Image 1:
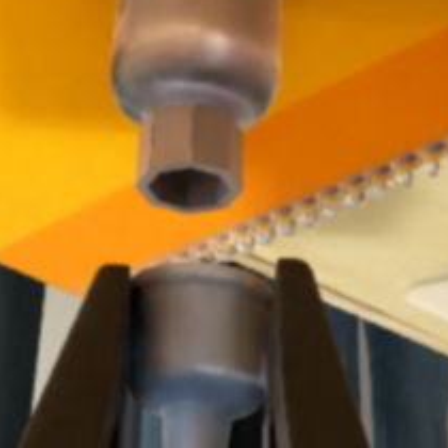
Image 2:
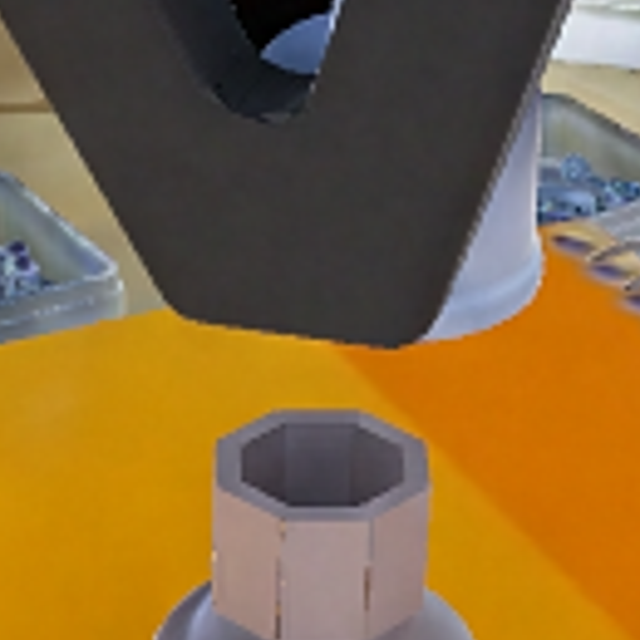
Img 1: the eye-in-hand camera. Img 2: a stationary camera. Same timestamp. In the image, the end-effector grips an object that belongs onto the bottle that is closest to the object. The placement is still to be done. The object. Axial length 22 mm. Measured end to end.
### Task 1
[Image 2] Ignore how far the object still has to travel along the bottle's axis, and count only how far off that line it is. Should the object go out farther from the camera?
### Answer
No
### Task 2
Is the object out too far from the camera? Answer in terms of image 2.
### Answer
Yes
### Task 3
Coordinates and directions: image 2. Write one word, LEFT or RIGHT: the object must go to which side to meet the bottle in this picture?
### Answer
LEFT
